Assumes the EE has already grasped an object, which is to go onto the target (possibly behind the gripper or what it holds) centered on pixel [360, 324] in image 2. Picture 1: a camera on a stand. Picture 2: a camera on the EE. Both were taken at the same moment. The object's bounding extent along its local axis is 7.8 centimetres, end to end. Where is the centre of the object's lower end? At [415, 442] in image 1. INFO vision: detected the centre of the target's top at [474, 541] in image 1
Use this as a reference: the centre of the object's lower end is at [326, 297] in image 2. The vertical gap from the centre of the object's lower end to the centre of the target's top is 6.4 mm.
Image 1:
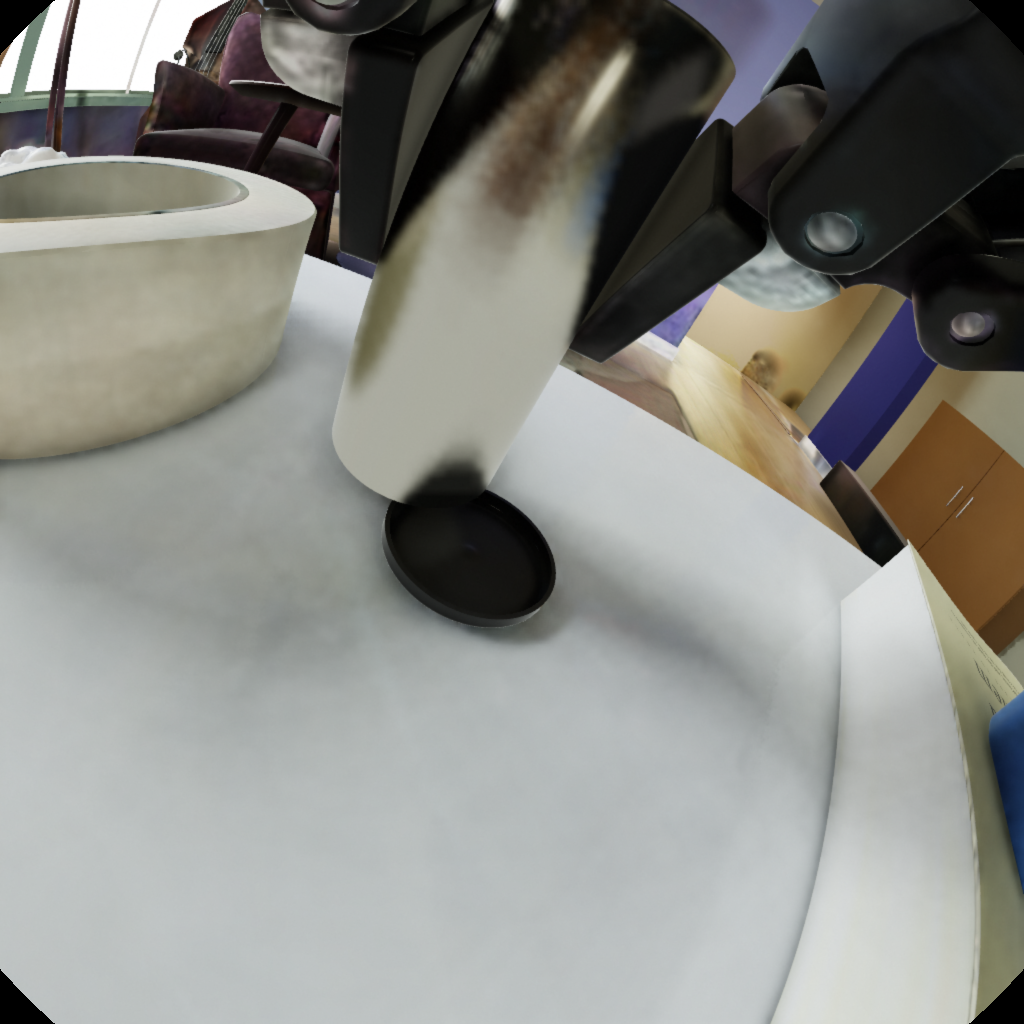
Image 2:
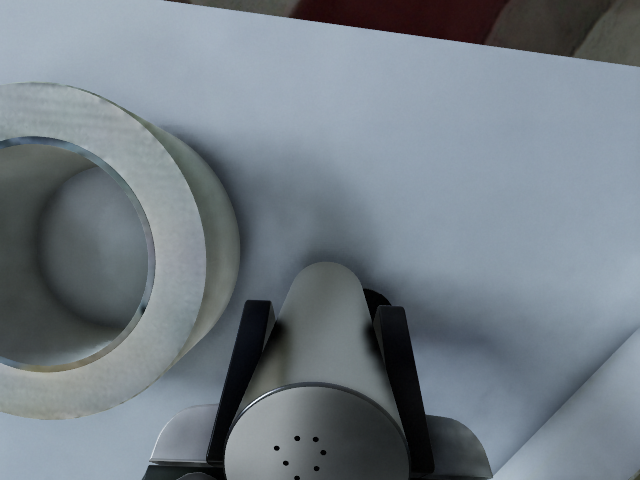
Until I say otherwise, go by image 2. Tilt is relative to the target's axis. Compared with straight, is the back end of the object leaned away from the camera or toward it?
Away from the camera
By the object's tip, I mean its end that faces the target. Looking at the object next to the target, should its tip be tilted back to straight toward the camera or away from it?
Its tip should be tilted back away from the camera.
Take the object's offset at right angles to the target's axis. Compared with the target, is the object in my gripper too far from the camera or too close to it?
It's too close to the camera.
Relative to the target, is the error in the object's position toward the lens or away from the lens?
Toward the lens
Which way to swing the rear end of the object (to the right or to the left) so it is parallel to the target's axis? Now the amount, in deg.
1 degree right
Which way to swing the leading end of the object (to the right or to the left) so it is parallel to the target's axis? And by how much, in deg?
1 degree left
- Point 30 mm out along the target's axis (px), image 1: [554, 401]
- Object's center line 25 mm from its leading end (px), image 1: [463, 328]
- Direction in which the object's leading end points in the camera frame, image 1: [-0.41, 0.63, 0.66]
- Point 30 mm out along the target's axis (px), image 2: [369, 355]
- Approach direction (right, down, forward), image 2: [0.04, -0.07, 1.00]
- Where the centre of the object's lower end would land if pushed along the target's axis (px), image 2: [326, 293]
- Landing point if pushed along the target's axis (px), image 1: [405, 468]
